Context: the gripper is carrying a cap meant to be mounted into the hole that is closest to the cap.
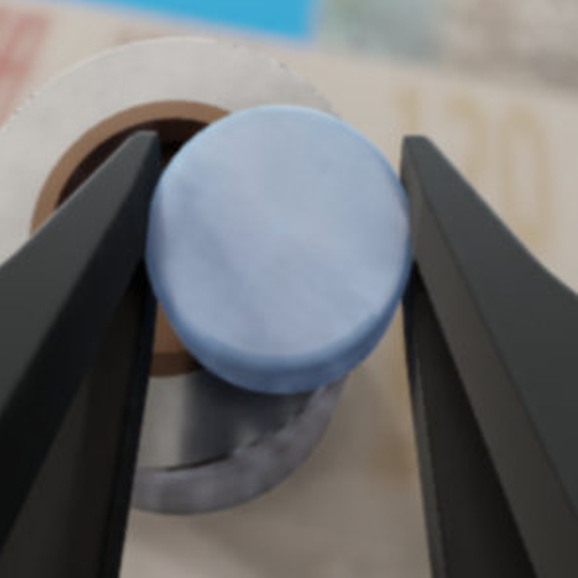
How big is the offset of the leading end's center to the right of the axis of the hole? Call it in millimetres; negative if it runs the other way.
+15.7
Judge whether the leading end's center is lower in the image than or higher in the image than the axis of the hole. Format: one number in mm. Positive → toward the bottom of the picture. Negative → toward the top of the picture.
+5.7
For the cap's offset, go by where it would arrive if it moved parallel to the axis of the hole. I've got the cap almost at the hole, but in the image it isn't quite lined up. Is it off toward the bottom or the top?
bottom
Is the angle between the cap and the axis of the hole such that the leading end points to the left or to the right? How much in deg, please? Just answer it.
left, 1°
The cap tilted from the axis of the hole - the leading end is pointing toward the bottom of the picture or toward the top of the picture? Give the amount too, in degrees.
down, 1°
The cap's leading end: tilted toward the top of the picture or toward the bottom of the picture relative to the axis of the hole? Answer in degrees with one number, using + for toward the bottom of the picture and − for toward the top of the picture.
+1
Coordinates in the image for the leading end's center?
(280, 261)
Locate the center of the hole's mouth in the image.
(165, 228)
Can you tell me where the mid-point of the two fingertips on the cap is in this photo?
(280, 171)
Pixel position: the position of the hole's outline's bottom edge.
(157, 353)
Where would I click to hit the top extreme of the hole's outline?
(172, 118)
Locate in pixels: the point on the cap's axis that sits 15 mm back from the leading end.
(278, 228)
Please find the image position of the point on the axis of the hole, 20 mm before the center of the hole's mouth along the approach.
(141, 182)
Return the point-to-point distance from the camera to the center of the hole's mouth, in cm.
13.0 cm
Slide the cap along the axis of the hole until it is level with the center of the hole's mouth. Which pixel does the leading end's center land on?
(281, 270)
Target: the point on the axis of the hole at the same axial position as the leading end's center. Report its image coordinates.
(160, 217)
